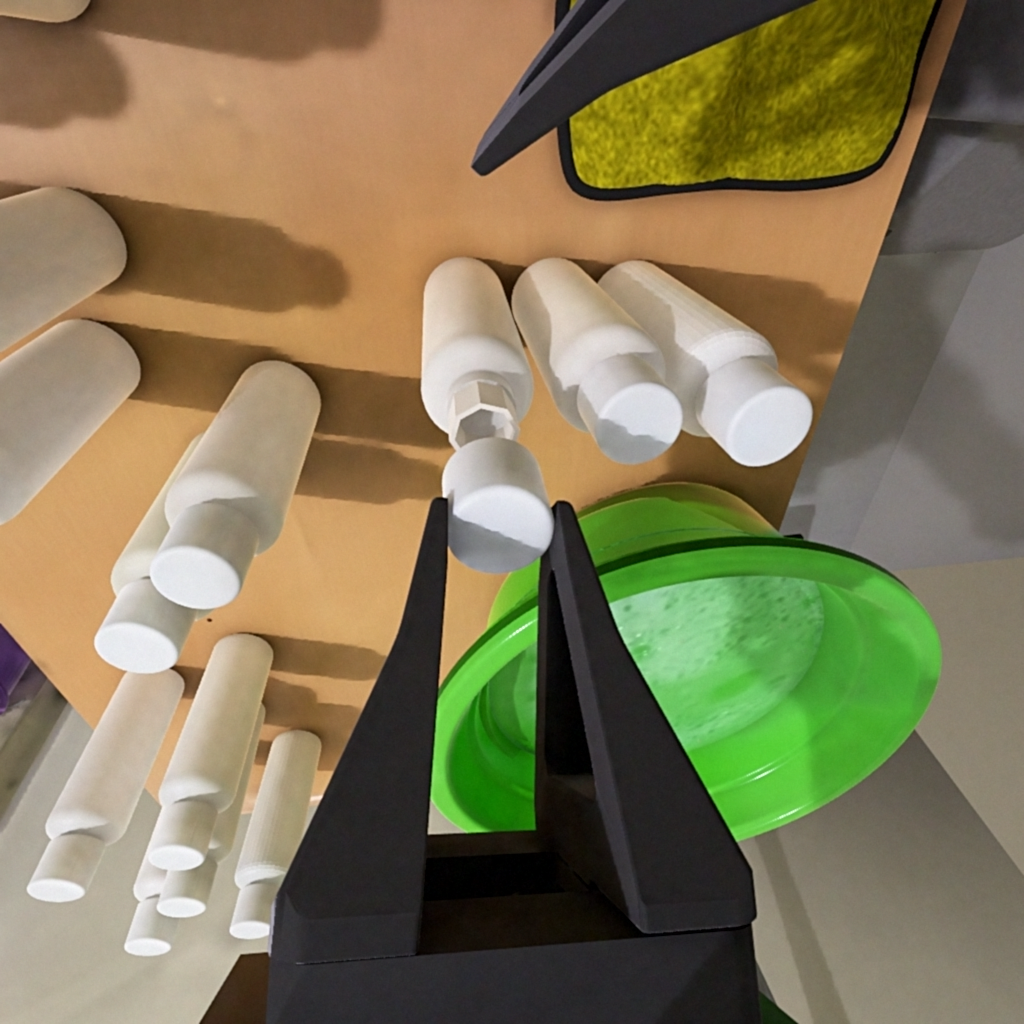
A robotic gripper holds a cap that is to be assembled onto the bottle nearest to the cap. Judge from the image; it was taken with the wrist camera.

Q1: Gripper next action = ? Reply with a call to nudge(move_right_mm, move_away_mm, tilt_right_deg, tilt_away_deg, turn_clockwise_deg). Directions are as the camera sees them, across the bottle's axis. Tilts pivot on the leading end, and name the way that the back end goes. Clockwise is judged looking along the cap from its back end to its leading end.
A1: nudge(0.0, -1.7, 0, 2, 0)
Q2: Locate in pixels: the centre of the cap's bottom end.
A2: (492, 480)
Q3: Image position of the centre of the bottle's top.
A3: (485, 435)
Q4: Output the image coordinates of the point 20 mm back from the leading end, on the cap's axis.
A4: (499, 527)
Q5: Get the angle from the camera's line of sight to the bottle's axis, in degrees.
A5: 30 deg
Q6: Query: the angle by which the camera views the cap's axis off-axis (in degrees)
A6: 32 deg
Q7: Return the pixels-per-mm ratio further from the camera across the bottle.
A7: 3.1
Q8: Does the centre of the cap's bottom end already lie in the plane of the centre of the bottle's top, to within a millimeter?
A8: No
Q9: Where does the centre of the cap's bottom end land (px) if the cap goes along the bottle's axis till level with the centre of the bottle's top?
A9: (485, 441)
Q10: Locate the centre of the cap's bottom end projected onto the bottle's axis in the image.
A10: (491, 474)
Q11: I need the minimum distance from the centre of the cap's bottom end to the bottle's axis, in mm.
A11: 2 mm
